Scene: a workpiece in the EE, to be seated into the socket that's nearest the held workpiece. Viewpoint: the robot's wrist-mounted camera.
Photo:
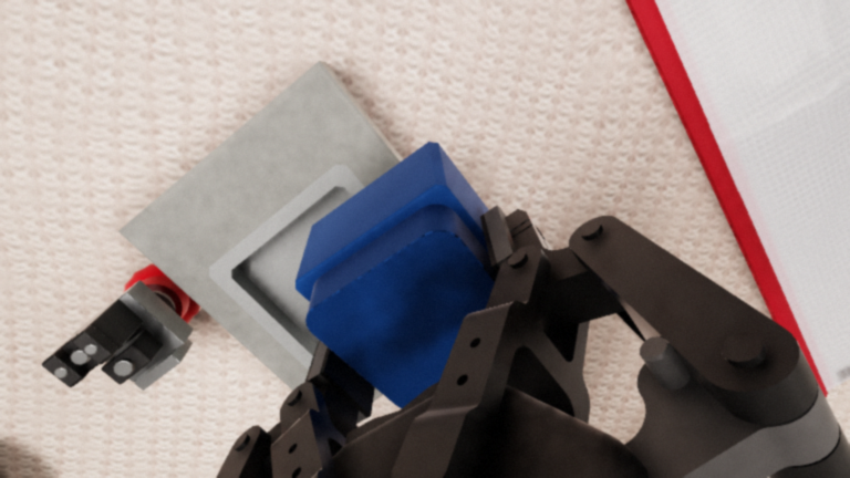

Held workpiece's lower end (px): [418, 240]
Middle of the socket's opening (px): [334, 282]
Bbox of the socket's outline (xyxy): [227, 182, 434, 371]
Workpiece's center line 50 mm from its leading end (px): [424, 326]
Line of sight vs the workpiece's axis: 31°
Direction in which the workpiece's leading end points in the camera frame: [-0.05, -0.51, 0.86]
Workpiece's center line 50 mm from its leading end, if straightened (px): [434, 295]
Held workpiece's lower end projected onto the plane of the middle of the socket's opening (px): [414, 228]
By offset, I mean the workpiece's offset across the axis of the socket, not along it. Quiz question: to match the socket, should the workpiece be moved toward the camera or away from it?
Away from it
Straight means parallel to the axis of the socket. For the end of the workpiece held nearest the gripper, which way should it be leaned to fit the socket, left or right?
right
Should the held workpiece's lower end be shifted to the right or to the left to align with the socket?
Left
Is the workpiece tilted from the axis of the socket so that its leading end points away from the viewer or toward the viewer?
Toward
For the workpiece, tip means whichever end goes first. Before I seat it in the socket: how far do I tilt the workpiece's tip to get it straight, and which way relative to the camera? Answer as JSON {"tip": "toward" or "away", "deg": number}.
{"tip": "away", "deg": 12}
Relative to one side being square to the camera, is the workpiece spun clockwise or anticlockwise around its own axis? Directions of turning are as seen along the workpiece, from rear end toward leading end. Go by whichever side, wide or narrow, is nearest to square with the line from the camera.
Anticlockwise
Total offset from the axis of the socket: 42 mm
